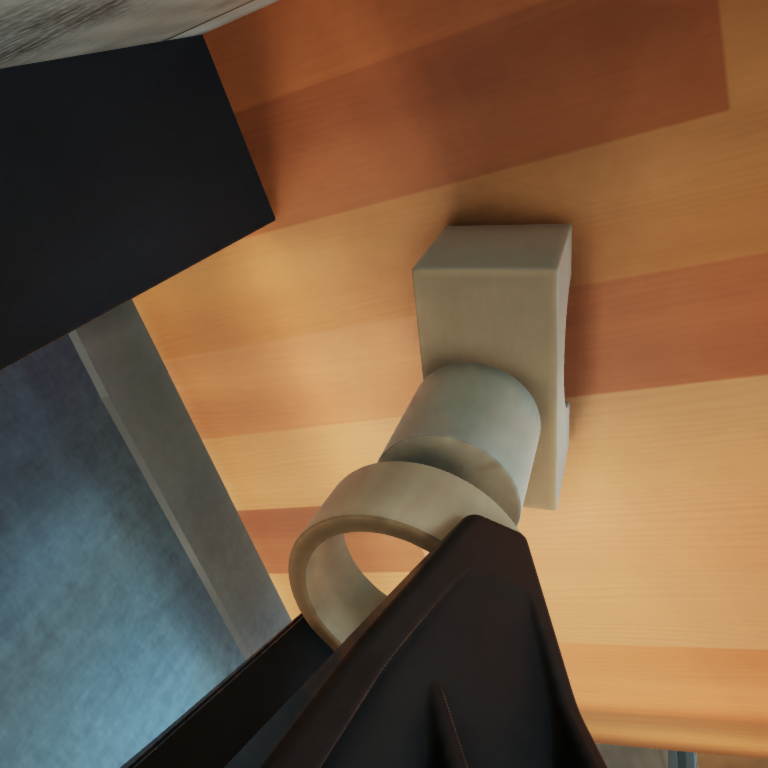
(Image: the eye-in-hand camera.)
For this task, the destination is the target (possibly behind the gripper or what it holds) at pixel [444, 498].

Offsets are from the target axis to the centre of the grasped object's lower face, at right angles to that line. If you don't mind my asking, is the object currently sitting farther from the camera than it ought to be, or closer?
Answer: farther

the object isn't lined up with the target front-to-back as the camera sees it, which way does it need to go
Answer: forward, toward the camera

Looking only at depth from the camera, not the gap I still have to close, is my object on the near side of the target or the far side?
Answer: It's on the far side.

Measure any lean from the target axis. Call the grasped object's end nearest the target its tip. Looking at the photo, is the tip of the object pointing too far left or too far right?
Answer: It's pointing too far right.
